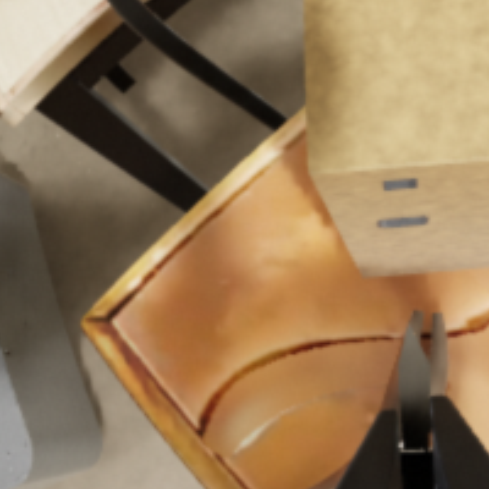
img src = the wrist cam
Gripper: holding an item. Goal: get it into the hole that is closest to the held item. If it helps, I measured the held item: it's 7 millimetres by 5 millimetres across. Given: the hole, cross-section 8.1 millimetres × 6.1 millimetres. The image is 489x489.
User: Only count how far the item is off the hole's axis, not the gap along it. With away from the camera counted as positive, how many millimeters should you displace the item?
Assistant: -6.1 mm
